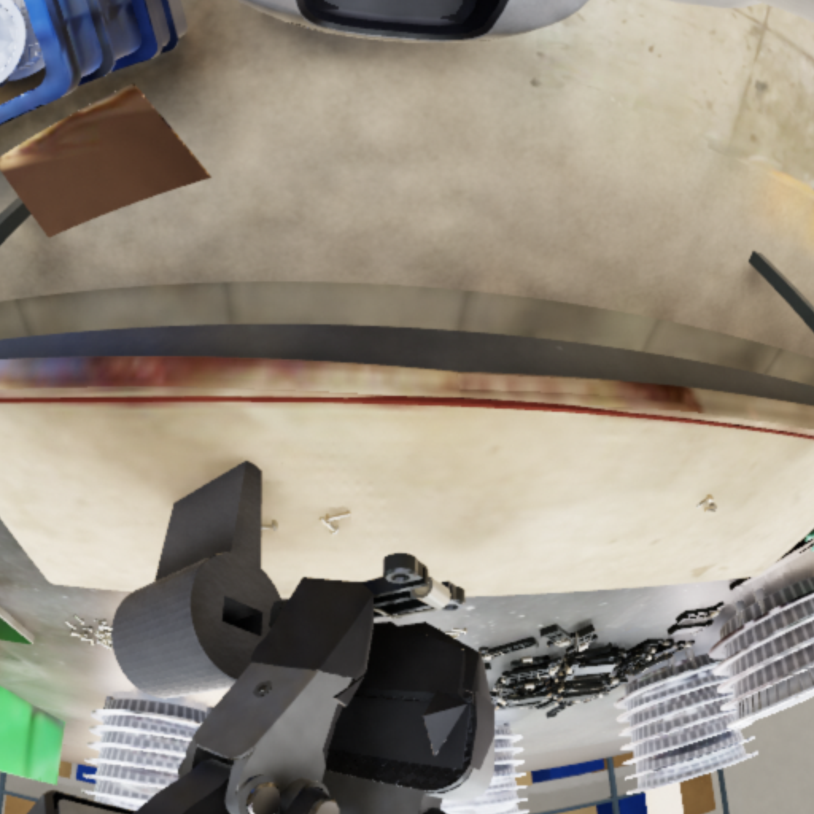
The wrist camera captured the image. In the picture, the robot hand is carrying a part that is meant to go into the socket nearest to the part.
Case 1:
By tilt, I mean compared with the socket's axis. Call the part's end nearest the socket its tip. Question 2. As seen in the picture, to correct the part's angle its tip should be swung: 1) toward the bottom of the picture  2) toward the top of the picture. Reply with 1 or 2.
1
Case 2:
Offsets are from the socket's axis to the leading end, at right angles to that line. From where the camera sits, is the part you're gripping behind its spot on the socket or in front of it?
In front
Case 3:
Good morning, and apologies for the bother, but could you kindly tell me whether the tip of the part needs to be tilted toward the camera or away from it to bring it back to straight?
Toward
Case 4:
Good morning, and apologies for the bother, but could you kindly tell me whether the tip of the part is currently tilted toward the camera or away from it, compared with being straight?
Away
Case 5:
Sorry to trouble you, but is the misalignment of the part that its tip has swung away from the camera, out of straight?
Yes
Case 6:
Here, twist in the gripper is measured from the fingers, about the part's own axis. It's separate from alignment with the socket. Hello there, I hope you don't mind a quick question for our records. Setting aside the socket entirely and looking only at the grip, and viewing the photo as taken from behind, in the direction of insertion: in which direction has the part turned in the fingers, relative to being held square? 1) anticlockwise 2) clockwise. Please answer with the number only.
1
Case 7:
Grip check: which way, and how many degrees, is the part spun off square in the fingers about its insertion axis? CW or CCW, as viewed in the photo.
CCW 7°
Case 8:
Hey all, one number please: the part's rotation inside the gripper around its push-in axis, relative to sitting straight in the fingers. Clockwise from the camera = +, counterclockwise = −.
-7°
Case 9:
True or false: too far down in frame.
True
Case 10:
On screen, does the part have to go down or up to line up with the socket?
Up
